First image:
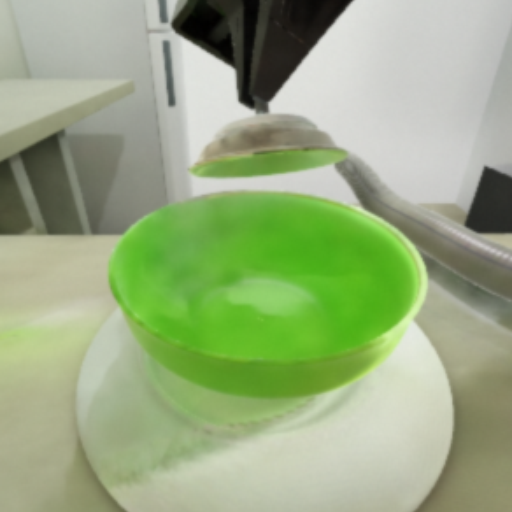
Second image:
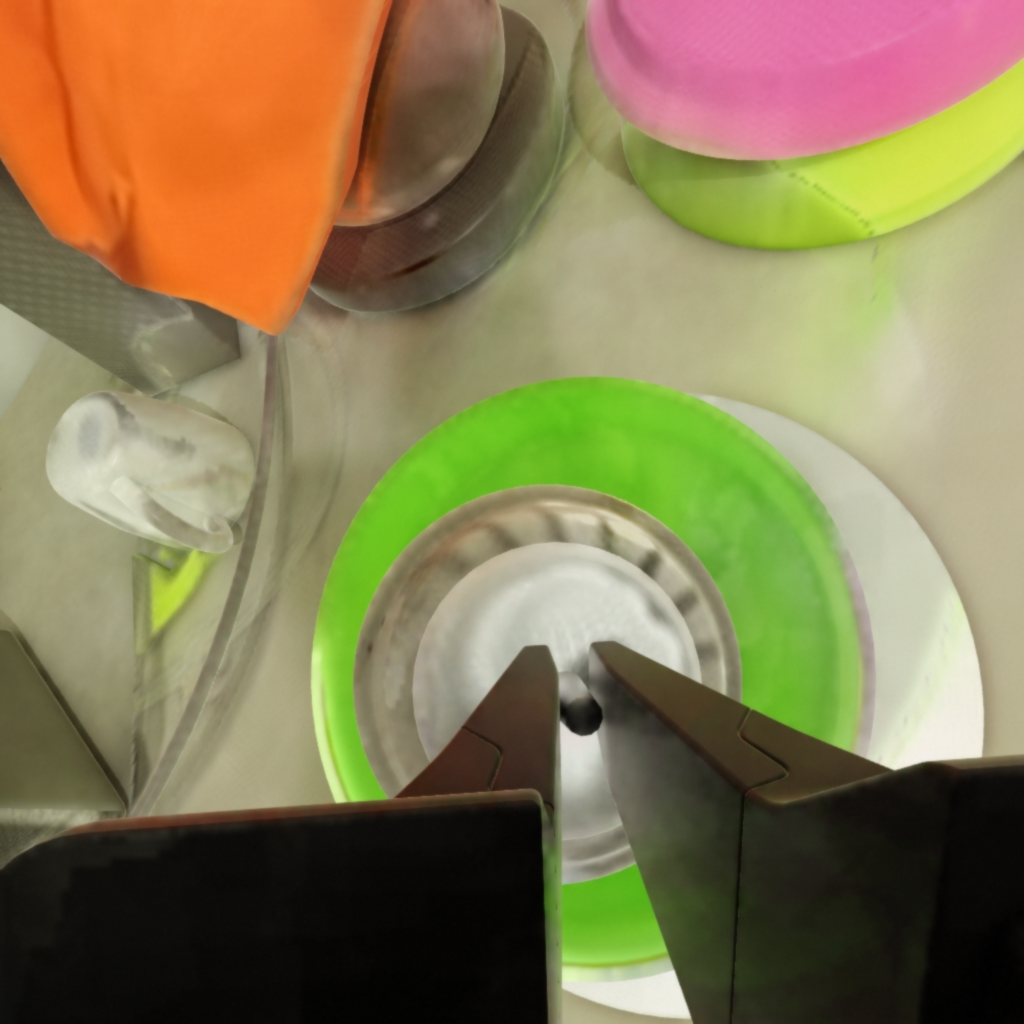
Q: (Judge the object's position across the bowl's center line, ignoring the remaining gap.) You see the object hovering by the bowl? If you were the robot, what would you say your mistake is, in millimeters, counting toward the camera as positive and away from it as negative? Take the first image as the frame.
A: -17.7 mm
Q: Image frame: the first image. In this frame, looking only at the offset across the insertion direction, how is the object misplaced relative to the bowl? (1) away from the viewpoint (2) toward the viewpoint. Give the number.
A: 1
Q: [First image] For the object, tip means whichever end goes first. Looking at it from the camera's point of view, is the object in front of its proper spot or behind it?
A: behind
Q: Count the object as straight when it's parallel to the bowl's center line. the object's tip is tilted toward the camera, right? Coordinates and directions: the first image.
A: yes
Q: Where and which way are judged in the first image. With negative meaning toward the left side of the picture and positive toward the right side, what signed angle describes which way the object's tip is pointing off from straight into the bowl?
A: +7°
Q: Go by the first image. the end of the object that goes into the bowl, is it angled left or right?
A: right
